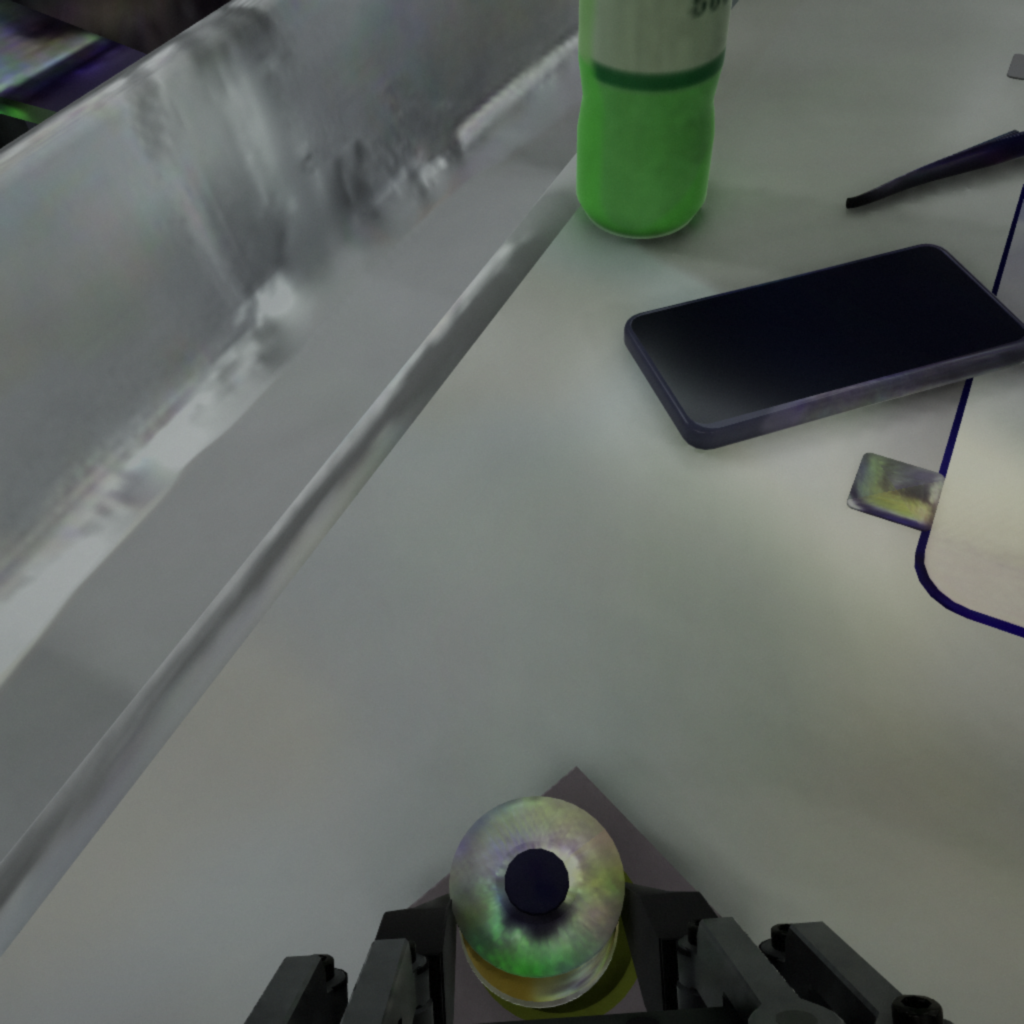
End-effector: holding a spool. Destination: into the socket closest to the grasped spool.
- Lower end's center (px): (538, 920)
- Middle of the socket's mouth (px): (557, 927)
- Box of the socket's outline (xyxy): [479, 849, 635, 1013]
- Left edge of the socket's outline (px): (479, 928)
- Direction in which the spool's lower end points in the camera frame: [0.04, 0.63, 0.77]
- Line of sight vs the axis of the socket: 16 degrees
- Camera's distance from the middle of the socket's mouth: 28.0 cm
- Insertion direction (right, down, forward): [0.04, 0.64, 0.77]
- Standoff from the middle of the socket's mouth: 33.4 mm
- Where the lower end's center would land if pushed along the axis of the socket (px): (540, 959)
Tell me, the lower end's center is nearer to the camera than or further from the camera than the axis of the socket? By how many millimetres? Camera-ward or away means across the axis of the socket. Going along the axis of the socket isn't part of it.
8.1 mm nearer
